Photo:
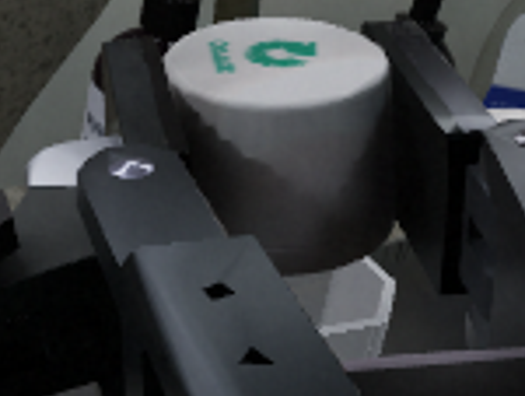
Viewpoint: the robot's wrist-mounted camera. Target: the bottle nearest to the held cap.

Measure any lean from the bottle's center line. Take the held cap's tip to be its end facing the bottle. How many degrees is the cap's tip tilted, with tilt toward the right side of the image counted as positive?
11°

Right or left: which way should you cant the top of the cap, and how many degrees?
Right, 11 degrees

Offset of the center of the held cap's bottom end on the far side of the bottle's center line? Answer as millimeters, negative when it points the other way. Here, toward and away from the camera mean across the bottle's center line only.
3.1

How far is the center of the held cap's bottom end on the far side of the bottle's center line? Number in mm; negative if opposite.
3.1

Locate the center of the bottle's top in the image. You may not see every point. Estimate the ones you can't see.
x=299, y=273

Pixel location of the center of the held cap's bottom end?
x=273, y=210

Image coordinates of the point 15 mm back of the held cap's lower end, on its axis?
x=274, y=113

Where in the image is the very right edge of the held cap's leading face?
x=396, y=223

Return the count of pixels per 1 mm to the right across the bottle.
7.5

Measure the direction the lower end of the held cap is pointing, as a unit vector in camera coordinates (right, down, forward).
[0.06, 0.93, 0.36]

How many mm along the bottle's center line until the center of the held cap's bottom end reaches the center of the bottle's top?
6.7 mm

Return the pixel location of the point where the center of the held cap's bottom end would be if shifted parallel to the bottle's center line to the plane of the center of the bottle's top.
x=264, y=251

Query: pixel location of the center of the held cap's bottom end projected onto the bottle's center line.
x=310, y=231

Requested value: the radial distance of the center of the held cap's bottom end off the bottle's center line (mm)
6.2
